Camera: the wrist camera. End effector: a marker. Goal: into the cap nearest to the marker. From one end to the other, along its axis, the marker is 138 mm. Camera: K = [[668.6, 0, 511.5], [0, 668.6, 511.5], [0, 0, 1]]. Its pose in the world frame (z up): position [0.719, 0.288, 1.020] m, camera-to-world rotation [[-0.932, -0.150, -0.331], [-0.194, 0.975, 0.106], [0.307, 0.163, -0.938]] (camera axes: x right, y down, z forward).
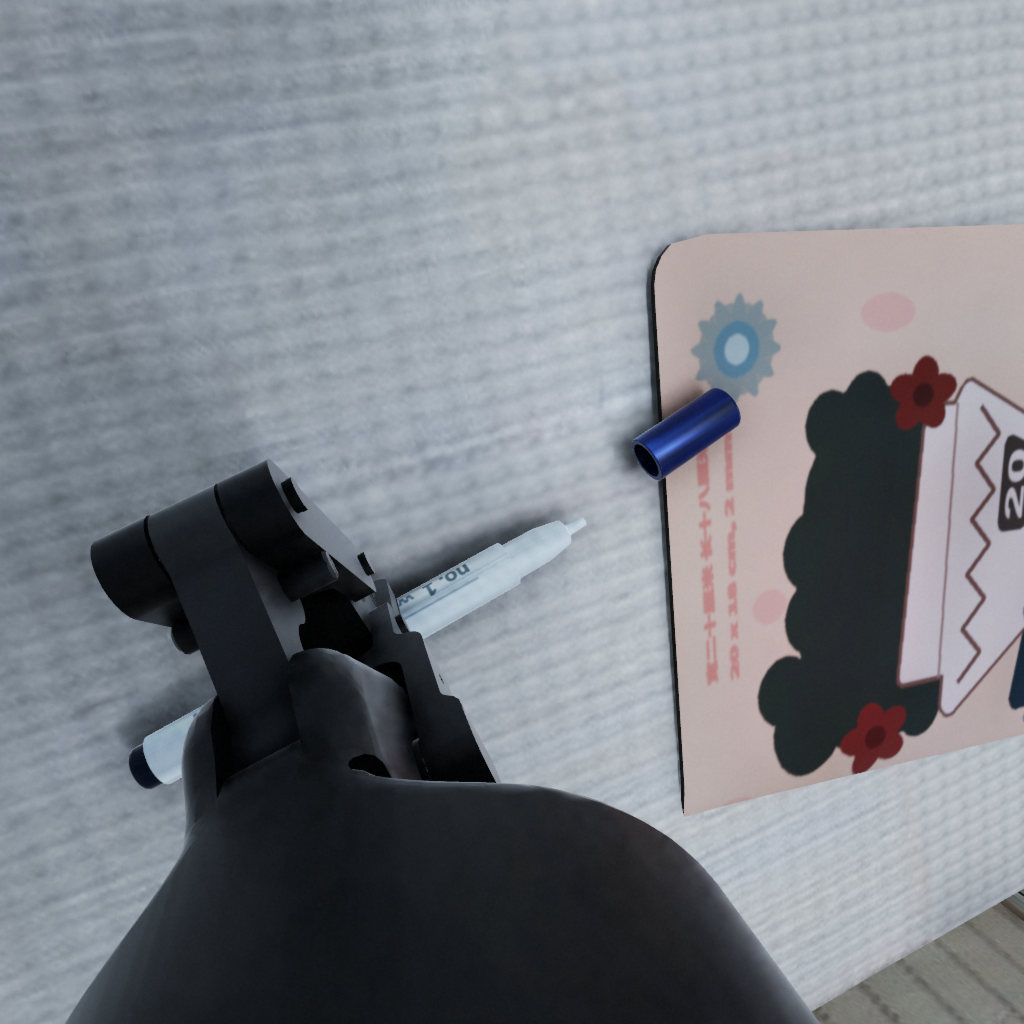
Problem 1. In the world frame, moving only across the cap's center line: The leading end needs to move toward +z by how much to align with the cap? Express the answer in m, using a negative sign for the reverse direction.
0.0008
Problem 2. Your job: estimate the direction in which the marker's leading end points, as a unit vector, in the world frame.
[-0.80, -0.60, -0.01]
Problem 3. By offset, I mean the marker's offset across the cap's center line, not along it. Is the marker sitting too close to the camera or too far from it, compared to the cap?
Too far
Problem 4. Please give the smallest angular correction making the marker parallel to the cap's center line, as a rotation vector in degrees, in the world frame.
[-1, 2, 6]
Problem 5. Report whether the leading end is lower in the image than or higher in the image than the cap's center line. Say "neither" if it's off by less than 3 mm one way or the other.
lower
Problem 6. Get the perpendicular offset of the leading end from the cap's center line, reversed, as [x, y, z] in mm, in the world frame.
[3.5, -3.8, 0.8]
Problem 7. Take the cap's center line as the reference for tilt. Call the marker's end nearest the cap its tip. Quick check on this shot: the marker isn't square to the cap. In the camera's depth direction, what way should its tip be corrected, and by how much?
Toward the camera, 4°
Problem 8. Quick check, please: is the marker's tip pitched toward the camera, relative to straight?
No
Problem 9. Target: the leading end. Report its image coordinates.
(583, 520)
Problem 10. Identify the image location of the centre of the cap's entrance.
(646, 460)
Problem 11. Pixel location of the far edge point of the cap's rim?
(641, 464)
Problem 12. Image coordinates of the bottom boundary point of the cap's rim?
(657, 476)
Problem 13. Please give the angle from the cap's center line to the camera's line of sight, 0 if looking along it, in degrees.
70
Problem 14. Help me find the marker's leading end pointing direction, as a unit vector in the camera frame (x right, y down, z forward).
[0.86, -0.47, 0.21]
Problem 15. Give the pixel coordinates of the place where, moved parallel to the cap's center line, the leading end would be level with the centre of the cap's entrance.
(652, 474)
